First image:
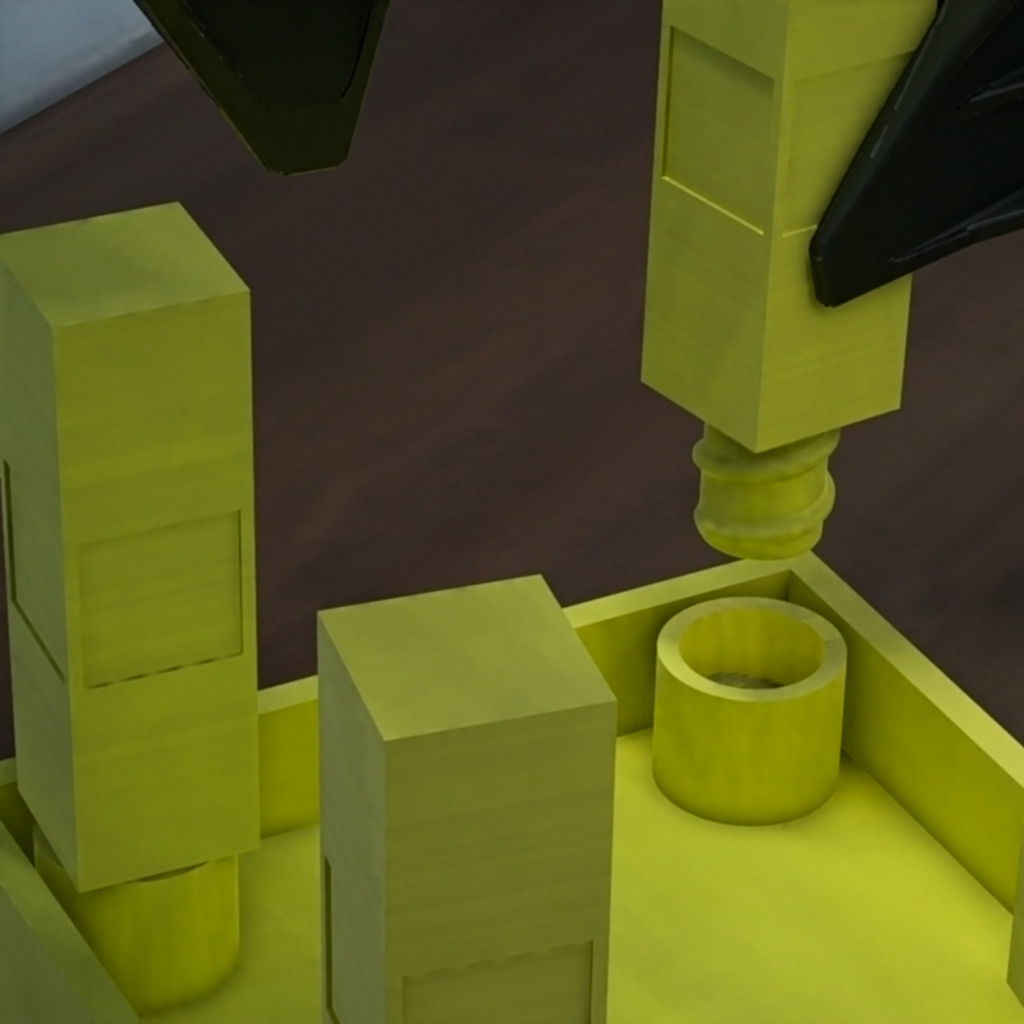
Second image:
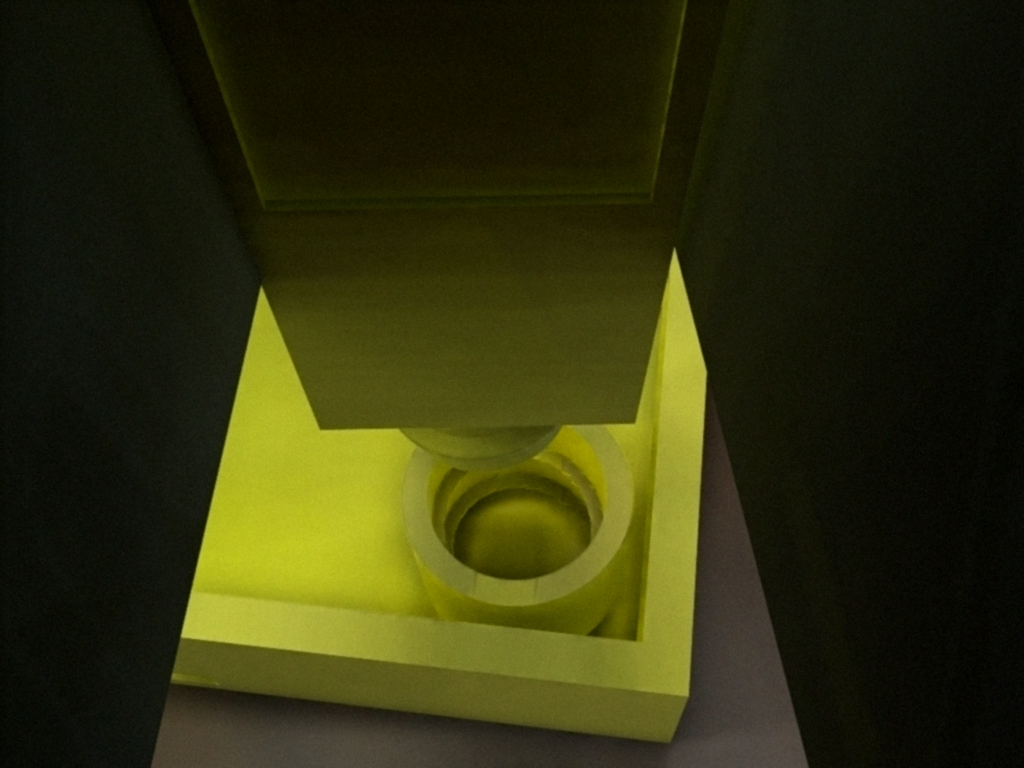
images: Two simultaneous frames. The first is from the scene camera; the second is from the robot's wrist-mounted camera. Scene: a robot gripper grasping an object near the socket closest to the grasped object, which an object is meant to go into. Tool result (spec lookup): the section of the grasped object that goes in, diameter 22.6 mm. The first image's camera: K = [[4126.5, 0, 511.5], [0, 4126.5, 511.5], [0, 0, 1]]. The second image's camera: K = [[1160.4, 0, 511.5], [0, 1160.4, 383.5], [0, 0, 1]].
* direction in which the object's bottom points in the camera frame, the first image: [-0.04, 0.88, 0.48]
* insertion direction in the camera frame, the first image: [-0.02, 0.85, 0.52]
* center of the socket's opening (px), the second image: x=516, y=493
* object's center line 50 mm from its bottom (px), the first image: x=779, y=255
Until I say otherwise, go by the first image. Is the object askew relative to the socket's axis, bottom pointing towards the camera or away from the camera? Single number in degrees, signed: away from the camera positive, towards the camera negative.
-3
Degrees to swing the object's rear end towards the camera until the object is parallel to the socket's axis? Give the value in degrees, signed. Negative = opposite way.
+3
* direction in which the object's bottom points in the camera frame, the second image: [0.01, 0.43, 0.90]
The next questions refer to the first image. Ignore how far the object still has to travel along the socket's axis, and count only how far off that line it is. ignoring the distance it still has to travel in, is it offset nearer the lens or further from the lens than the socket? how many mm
nearer the lens, 4 mm
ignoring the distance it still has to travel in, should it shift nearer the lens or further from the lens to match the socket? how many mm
further from the lens, 4 mm
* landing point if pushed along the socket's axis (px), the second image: x=497, y=478
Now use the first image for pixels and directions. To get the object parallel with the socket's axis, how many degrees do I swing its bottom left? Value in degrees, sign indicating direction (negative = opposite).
-1
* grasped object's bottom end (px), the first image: x=758, y=531
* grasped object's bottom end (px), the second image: x=485, y=394
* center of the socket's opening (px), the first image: x=752, y=648
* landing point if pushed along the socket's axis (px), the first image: x=751, y=659
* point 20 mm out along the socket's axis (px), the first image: x=757, y=547
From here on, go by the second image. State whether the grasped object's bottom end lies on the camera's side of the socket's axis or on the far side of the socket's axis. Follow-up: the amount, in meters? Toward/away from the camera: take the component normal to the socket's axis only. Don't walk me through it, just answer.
far side, 0.003 m
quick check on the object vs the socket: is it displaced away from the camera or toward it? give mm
away from the camera, 3 mm
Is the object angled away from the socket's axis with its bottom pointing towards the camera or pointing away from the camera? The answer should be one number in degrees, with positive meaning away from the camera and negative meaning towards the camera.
+3
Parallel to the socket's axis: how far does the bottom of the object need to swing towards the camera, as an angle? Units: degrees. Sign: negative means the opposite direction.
+3
